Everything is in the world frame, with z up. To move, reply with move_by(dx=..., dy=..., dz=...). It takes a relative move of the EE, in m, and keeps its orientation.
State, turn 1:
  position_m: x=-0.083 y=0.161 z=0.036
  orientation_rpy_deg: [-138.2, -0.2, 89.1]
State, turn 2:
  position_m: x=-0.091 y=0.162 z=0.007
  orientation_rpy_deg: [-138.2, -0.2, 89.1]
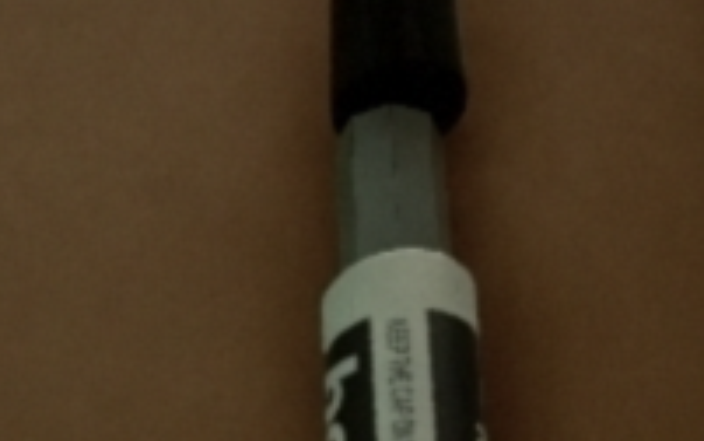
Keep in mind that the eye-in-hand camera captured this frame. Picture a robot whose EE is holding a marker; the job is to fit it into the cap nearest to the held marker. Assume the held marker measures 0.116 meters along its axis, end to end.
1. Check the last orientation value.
[-138.2, -0.2, 89.1]
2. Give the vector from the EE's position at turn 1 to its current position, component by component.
x=-0.008 y=0.001 z=-0.029
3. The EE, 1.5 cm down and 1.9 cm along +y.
move_by(dx=0.000, dy=0.019, dz=-0.015)
